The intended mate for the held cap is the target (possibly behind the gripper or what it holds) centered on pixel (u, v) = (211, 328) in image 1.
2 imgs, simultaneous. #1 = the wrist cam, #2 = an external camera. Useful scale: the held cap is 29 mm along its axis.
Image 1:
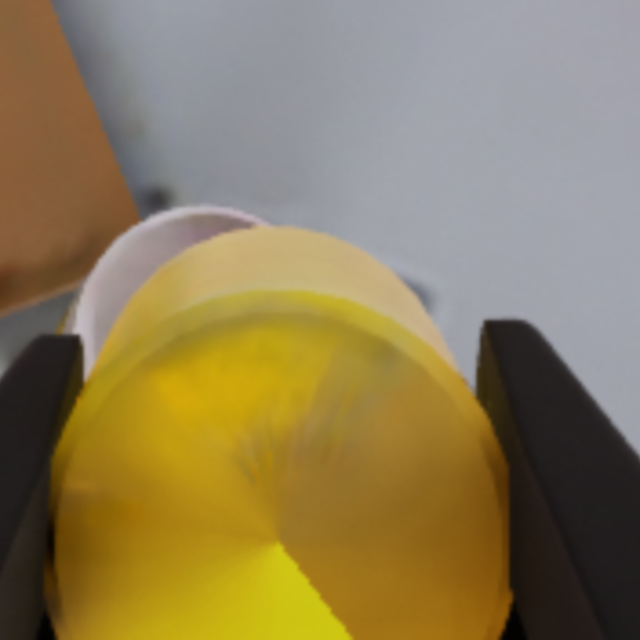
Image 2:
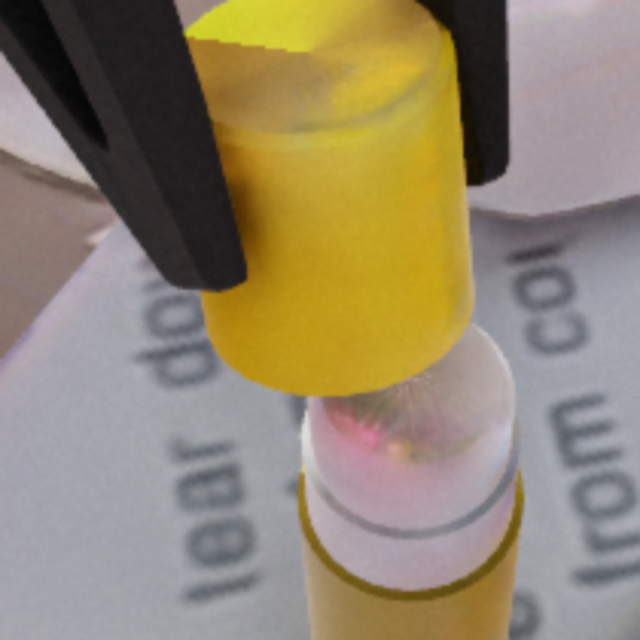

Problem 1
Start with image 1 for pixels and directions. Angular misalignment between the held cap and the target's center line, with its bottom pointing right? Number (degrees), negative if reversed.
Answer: +6

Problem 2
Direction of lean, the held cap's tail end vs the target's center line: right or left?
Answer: Left

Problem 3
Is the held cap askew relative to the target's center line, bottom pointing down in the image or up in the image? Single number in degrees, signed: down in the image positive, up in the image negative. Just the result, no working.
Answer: -20

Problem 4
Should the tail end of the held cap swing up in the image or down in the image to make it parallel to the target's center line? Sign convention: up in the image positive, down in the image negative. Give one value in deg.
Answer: +20

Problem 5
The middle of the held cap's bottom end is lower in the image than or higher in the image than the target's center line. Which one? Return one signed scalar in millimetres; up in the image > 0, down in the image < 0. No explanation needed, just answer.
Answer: -7.1

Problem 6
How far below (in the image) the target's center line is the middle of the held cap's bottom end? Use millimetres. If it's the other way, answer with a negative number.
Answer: +7.1

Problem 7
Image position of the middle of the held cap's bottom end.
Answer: (274, 415)

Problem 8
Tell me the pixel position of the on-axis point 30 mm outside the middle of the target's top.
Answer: (258, 237)

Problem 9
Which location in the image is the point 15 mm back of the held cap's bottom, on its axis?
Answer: (276, 472)

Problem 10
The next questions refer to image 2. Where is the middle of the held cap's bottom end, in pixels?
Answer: (340, 303)

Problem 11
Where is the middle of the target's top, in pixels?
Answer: (412, 375)

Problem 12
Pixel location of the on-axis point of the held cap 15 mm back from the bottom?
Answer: (323, 179)

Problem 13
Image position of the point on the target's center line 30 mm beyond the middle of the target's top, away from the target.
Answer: (414, 217)

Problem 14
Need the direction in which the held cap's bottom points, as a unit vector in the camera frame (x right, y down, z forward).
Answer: [0.05, 0.78, 0.62]

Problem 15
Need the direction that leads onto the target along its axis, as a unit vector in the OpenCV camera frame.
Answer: [-0.04, 0.52, 0.85]

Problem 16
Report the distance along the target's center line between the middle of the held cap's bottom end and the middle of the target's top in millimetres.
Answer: 7.2 mm

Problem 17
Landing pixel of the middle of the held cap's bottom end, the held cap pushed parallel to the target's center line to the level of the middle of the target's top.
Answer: (341, 338)

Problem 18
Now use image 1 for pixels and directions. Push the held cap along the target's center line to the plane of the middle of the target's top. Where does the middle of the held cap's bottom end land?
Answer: (261, 429)

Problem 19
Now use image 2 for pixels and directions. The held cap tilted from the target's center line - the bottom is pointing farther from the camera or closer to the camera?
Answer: Closer

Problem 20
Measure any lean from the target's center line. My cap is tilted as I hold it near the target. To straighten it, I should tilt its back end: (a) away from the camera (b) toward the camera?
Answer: b
